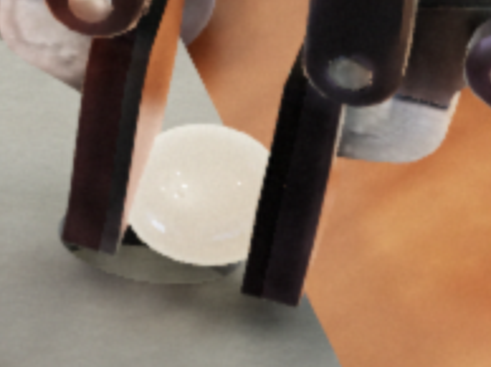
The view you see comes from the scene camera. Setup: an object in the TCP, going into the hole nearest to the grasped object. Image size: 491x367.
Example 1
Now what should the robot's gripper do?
Tilt the object's back end 21° away from the viewer, pivoting on its leading end. Move the object 5.4 mm to the left and 2.6 mm away from the viewer. Then push it straight in.

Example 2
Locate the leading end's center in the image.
[200, 218]

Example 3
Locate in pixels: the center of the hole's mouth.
[151, 241]

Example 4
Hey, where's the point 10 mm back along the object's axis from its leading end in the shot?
[210, 160]

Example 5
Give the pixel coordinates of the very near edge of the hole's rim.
[143, 282]

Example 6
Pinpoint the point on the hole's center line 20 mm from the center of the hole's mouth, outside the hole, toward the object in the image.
[176, 91]

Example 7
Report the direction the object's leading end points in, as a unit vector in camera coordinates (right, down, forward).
[-0.15, 0.70, 0.70]

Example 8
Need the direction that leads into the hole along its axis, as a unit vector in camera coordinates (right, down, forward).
[-0.17, 0.90, 0.40]

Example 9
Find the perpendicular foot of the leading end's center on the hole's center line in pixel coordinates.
[157, 201]

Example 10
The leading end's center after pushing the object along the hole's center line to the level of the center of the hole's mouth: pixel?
[193, 258]
